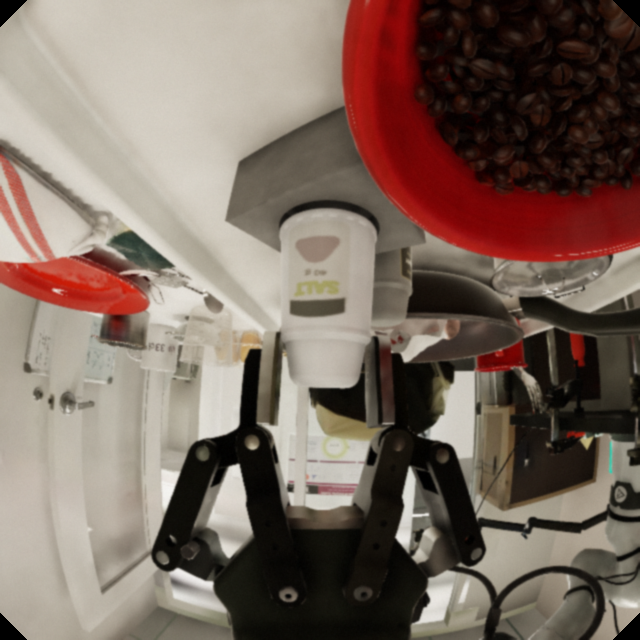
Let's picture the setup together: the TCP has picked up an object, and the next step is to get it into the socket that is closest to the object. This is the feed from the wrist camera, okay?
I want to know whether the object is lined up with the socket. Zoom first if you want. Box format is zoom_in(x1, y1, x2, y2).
zoom_in(180, 130, 460, 410)
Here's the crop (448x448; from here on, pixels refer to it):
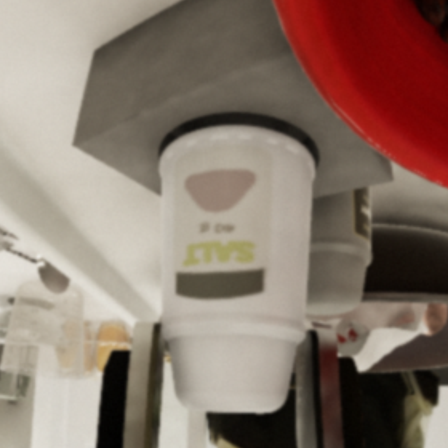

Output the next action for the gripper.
It's lined up and straight, so slide it straight in.
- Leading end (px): (237, 167)
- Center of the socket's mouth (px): (238, 160)
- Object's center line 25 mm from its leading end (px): (235, 245)
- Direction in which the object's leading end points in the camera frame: [0.03, -0.97, 0.23]
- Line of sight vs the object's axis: 60°
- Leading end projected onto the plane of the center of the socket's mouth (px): (237, 159)
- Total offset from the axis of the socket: 0.5 mm
